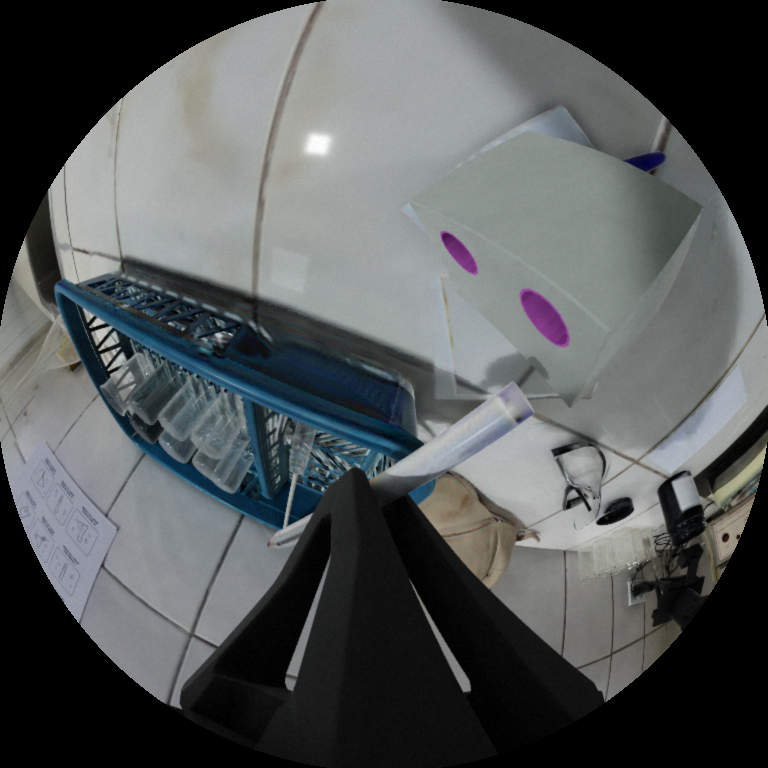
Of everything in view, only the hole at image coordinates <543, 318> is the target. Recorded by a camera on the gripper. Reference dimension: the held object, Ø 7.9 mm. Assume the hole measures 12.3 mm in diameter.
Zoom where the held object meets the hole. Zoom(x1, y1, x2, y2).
zoom(380, 210, 640, 470)
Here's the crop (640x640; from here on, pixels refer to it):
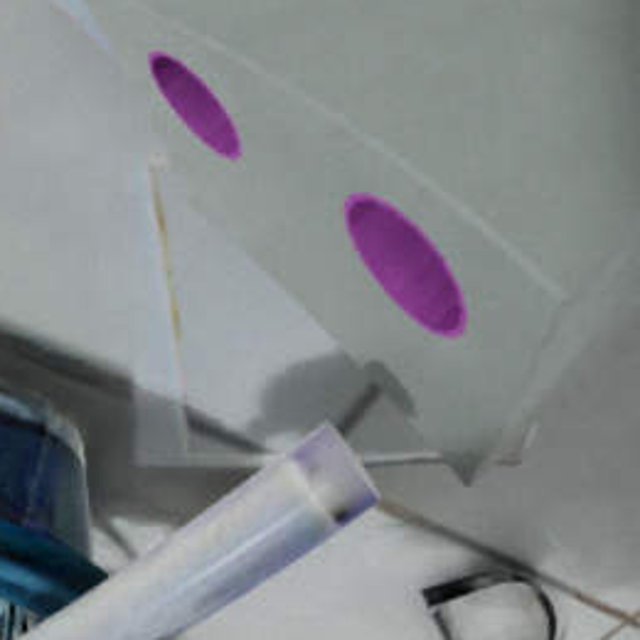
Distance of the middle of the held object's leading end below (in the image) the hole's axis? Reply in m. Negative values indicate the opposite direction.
0.0089
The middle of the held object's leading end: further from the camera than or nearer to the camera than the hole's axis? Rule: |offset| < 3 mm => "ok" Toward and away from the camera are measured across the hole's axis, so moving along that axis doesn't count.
further
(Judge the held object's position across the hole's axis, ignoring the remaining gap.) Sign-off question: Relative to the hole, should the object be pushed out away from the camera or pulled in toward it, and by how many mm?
In toward the camera, 4.8 mm
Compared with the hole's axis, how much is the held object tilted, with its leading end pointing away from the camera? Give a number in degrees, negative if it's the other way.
-15
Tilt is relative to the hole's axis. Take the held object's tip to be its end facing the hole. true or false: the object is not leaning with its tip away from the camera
true
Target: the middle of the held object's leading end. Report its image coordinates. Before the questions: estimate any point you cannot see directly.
[354, 460]
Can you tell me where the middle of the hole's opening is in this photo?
[403, 266]
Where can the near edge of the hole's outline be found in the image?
[423, 237]
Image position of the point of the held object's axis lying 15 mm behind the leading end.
[212, 561]
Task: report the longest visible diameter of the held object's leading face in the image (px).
97 px
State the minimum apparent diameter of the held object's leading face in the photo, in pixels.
8 px
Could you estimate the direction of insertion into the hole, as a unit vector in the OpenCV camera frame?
[0.76, -0.62, -0.21]
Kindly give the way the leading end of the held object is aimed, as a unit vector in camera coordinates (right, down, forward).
[0.66, -0.60, -0.45]
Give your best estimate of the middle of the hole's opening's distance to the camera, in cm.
5.4 cm
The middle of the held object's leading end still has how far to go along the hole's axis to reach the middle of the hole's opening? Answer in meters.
0.0120 m
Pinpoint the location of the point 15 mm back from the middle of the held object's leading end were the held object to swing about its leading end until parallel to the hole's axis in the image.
[209, 574]
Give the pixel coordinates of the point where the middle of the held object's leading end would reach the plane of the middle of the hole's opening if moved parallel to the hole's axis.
[457, 368]
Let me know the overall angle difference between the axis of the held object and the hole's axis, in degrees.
15 degrees
